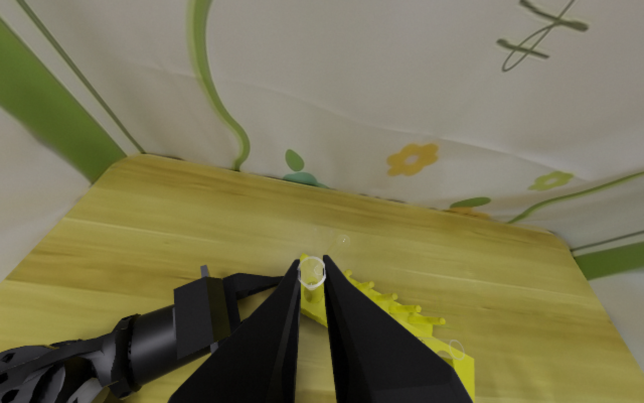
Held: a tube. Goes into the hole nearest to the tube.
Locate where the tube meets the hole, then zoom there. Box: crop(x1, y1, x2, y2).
crop(290, 230, 400, 340)
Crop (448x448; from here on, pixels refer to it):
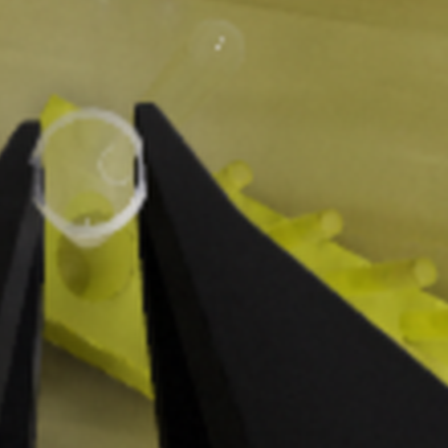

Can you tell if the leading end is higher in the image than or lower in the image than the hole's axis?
Higher

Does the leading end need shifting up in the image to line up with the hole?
No

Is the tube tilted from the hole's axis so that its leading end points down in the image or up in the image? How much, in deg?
5 degrees up

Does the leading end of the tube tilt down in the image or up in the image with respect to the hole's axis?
Up

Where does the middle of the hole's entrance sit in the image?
[96, 254]

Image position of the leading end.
[89, 219]

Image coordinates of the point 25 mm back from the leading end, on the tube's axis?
[89, 215]

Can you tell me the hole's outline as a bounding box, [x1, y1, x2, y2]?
[56, 210, 136, 301]

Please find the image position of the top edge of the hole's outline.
[97, 210]

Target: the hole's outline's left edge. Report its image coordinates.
[55, 254]

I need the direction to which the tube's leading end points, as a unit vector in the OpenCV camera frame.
[-0.05, 0.44, 0.90]

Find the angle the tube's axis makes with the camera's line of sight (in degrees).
2

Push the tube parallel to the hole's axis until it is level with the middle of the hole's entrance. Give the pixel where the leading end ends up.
[87, 221]
